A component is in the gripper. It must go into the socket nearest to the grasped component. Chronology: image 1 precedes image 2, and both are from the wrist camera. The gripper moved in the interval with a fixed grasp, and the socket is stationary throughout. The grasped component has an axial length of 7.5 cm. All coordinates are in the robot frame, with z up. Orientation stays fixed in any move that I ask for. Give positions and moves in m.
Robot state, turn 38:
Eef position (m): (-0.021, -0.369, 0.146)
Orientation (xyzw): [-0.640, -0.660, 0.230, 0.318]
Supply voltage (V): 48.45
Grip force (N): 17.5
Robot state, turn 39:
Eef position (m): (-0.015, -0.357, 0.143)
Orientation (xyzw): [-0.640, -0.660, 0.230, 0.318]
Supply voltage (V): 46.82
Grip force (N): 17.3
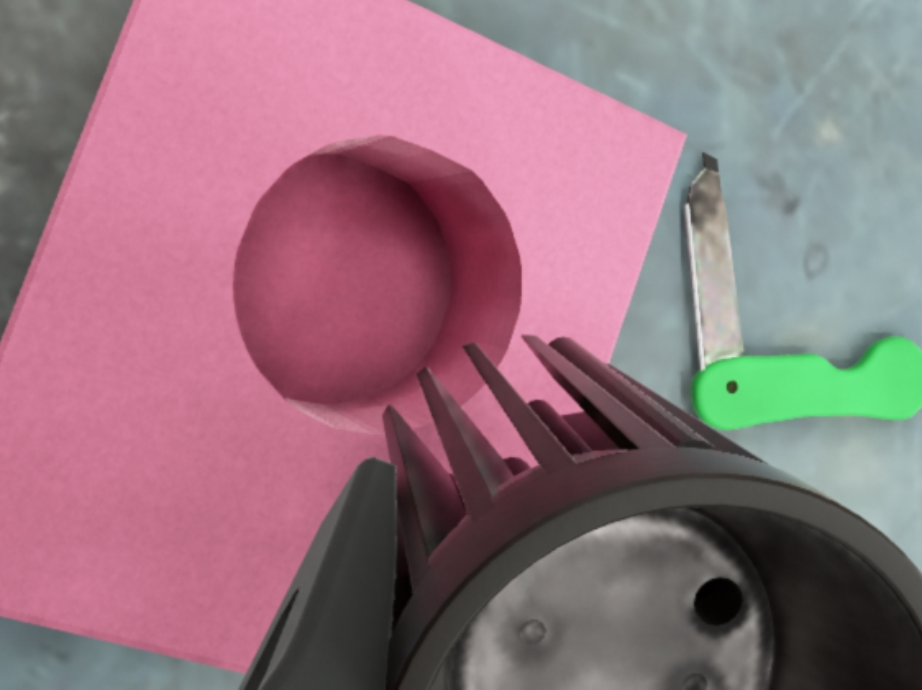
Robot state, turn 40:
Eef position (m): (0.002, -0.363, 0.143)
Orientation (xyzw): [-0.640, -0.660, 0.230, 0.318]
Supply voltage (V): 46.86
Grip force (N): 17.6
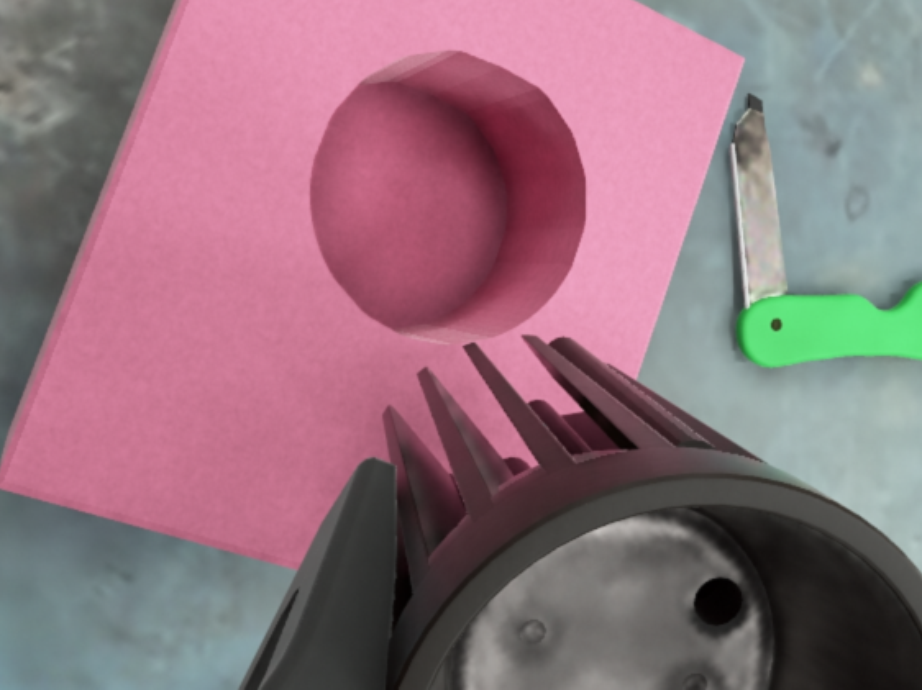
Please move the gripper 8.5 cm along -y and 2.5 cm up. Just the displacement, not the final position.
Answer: (0.000, -0.085, 0.025)
